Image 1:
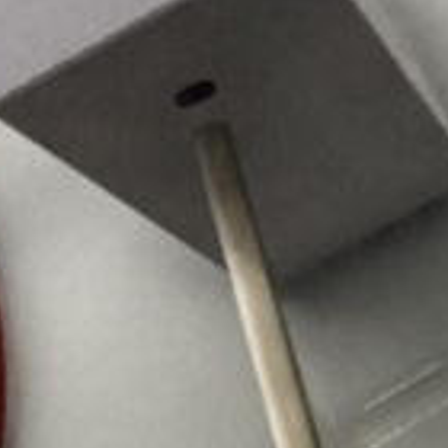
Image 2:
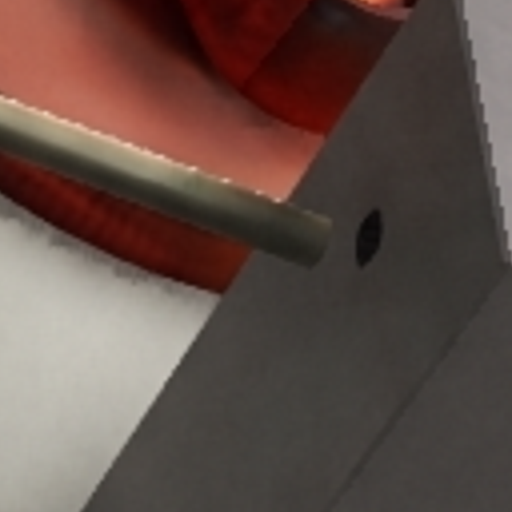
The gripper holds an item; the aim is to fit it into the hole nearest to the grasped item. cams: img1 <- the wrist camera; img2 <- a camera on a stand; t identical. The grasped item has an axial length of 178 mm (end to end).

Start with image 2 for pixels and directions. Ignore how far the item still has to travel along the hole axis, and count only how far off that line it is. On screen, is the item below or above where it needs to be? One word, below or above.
below
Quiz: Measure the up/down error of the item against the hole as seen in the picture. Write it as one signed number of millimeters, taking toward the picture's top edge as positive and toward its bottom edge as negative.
-1.7 mm
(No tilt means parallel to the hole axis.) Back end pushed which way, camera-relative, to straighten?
Toward the camera.
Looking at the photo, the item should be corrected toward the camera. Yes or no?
Yes
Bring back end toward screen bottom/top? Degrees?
Toward screen bottom, 5.5°
